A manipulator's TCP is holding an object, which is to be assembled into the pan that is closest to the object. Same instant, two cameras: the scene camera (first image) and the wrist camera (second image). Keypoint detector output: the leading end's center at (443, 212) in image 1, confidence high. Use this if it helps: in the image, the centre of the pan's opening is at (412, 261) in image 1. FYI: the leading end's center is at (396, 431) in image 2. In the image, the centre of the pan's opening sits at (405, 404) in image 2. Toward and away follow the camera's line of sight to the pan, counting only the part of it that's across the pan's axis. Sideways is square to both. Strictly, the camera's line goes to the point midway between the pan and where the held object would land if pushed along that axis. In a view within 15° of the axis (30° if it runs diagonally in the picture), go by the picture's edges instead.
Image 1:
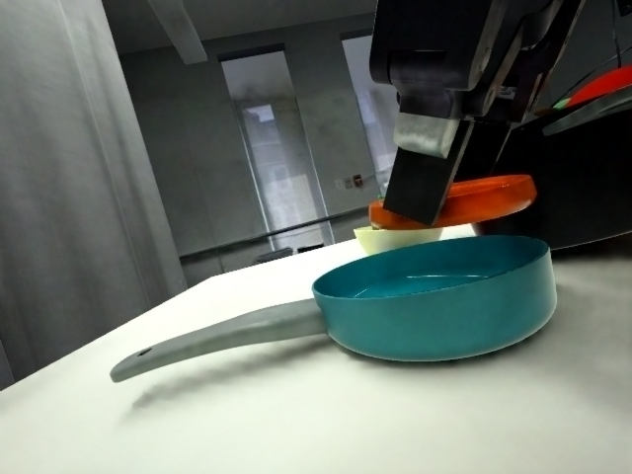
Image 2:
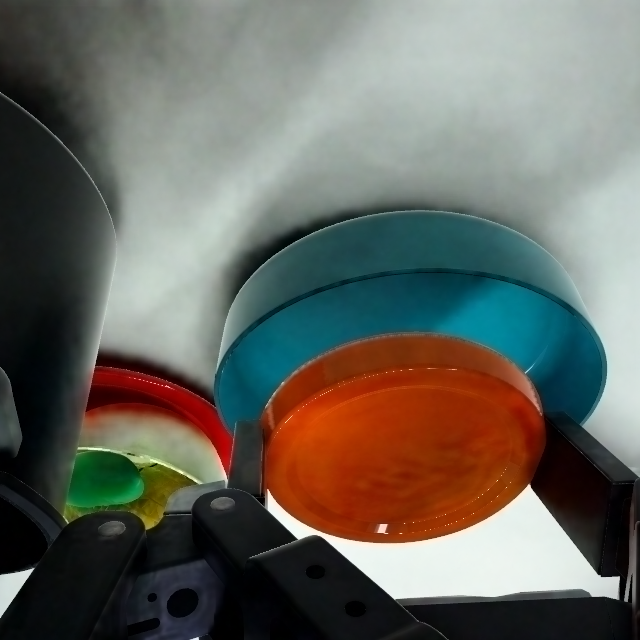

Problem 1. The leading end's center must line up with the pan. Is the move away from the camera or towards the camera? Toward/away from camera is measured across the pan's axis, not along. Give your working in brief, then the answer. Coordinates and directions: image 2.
Image 2: leading end at (396, 431), pan at (405, 404)
Image 1: leading end at (443, 212), pan at (412, 261)
Let g be the gap along the axis, d the offset away from image 2's camera, and s the offset to the right in image 2
s ≈ -3.1 mm
In image 2 it looks 6.8 mm out along the axis: 0.82 g + 0.57 d + 0.01 s = 6.8
In image 1 it looks 20.0 mm across the axis (right is positive): -0.95 d - 0.3 s = 20.0
Solving: g = 22.3 mm, d = -20.1 mm
So: Away
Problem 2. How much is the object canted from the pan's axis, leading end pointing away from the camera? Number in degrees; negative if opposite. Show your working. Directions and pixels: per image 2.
Leading end at (396, 431)
10 mm back along its center line: (402, 464)
If it were straight, that would be at (398, 466)
The difference has a component of 2.1 px towards the camera
At about 2.06 px/mm, that's 2.1 / 2.06 = 1.0 mm
Its rear end leans asin(1.0 / 10) = 6° that way, so its leading end points away from the camera
So: 6
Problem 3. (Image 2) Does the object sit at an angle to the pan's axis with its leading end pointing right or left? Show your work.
Leading end at (396, 431)
10 mm back along its center line: (402, 464)
If it were straight, that would be at (398, 466)
The difference has a component of 3.9 px right
At about 4.11 px/mm, that's 3.9 / 4.11 = 0.9 mm
Its rear end leans asin(0.9 / 10) = 5° that way, so its leading end points left
So: Left
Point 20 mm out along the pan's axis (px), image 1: (403, 225)
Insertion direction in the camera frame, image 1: [0.25, 0.97, 0.03]
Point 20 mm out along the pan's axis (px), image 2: (410, 463)
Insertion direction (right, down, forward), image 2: [0.01, -0.74, 0.67]
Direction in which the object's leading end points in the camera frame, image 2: [-0.07, -0.66, 0.75]
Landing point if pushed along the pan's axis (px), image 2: (390, 363)
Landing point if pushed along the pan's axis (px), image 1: (453, 254)
